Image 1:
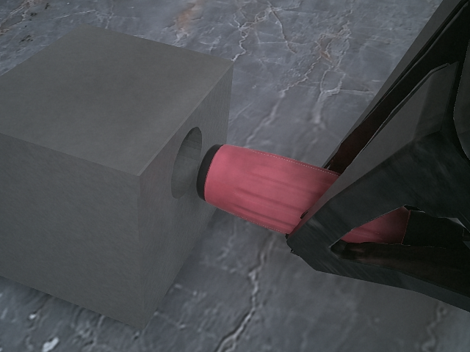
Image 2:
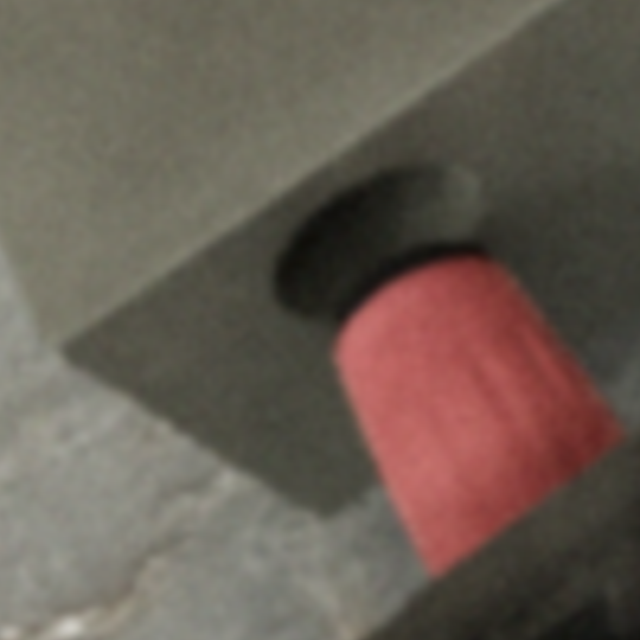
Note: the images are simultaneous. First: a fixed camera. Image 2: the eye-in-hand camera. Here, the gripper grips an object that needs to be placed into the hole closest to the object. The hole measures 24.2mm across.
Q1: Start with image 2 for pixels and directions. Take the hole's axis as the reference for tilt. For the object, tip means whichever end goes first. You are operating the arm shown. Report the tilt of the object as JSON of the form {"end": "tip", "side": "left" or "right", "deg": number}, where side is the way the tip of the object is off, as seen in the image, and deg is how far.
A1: {"end": "tip", "side": "right", "deg": 2}

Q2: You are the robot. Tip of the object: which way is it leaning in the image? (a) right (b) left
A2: a
